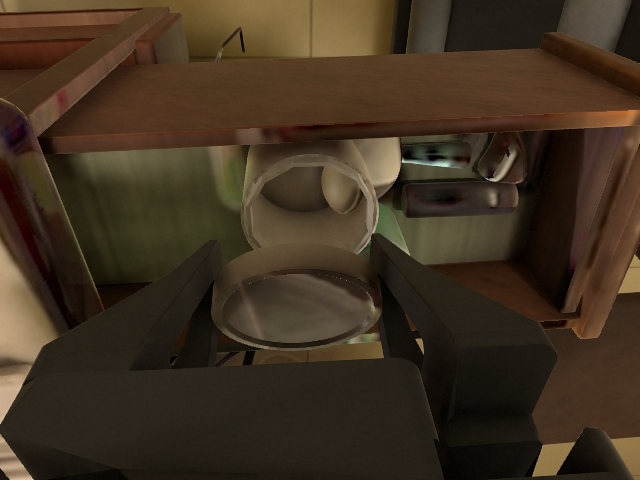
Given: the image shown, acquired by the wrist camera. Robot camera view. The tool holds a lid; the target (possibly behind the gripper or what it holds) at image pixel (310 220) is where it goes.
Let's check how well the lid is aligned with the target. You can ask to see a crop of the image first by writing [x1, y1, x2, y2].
[120, 140, 430, 450]
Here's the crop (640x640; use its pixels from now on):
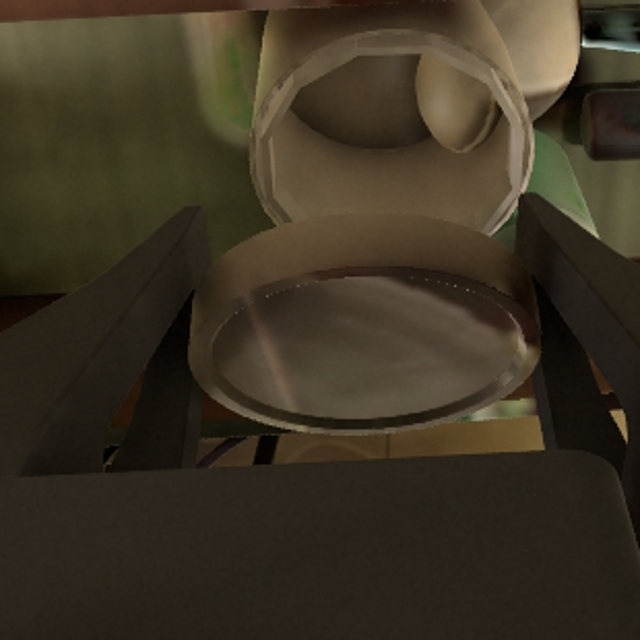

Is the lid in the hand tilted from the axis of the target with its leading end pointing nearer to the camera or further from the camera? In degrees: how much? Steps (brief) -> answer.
If it were straight, the lid would be seen about 40° from end-on
It's seen about 59° from end-on
Its rear end leans 59 - 40 = 19° further from the camera, so its leading end points nearer to the camera
Answer: nearer, 19°

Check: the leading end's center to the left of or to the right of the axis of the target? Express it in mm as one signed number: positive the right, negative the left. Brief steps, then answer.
Leading end at [365, 311], target at [394, 166]
Gap along the axis ≈ 27.6 mm
Pushed straight on, it lands at [360, 211]
Its miss has a component of 37.2 px to the left
Scale that way ≈ 5.65 px/mm
Offset = 37.2 / 5.65 = 6.6 mm
Answer: -6.6

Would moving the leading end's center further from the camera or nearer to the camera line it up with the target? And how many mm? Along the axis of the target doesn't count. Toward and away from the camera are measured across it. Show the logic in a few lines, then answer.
Leading end at [365, 311], target at [394, 166]
Gap along the axis ≈ 27.6 mm
Pushed straight on, it lands at [360, 211]
Its miss has a component of 42.6 px further from the camera
Scale that way ≈ 4.73 px/mm
Offset = 42.6 / 4.73 = 9.0 mm
Answer: nearer, 9.0 mm
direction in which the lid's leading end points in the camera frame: [-0.06, -0.80, 0.60]
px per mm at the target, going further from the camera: 4.9
